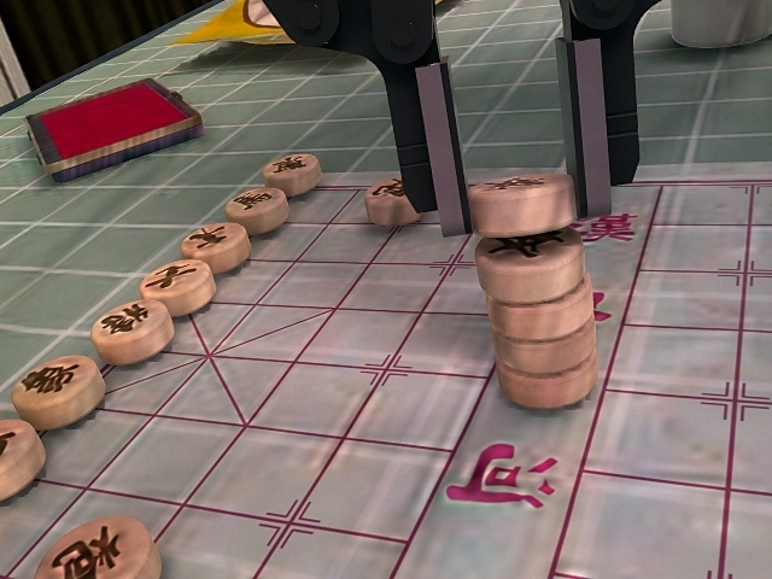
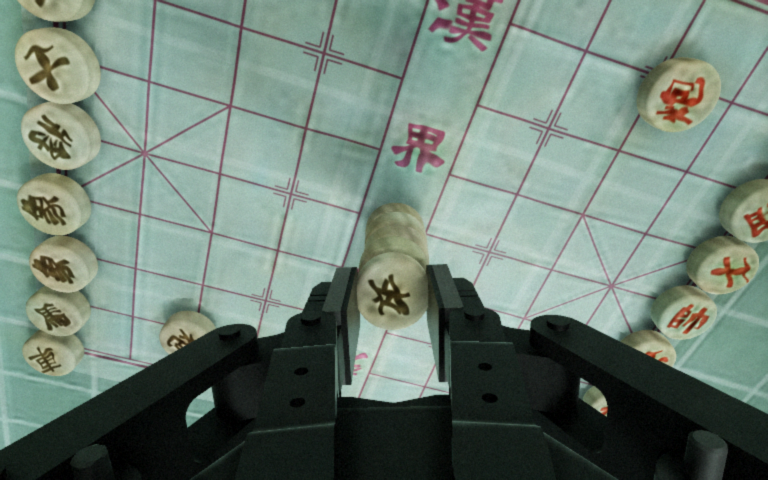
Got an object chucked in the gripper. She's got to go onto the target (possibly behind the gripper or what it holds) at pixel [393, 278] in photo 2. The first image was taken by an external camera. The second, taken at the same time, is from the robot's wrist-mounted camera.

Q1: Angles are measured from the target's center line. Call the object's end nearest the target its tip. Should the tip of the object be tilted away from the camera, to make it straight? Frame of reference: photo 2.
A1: No

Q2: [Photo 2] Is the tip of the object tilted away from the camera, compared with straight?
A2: Yes

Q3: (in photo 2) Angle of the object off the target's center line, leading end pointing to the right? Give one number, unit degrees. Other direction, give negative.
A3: -1
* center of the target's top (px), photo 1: (527, 241)
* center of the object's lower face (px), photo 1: (524, 225)
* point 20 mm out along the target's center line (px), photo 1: (517, 162)
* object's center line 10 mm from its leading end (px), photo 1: (518, 182)
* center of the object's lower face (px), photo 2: (392, 286)
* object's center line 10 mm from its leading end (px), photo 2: (392, 295)
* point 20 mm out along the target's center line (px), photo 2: (393, 313)
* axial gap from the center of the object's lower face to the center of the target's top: 4 mm
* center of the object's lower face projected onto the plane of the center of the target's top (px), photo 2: (392, 279)
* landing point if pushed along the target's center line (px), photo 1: (526, 242)
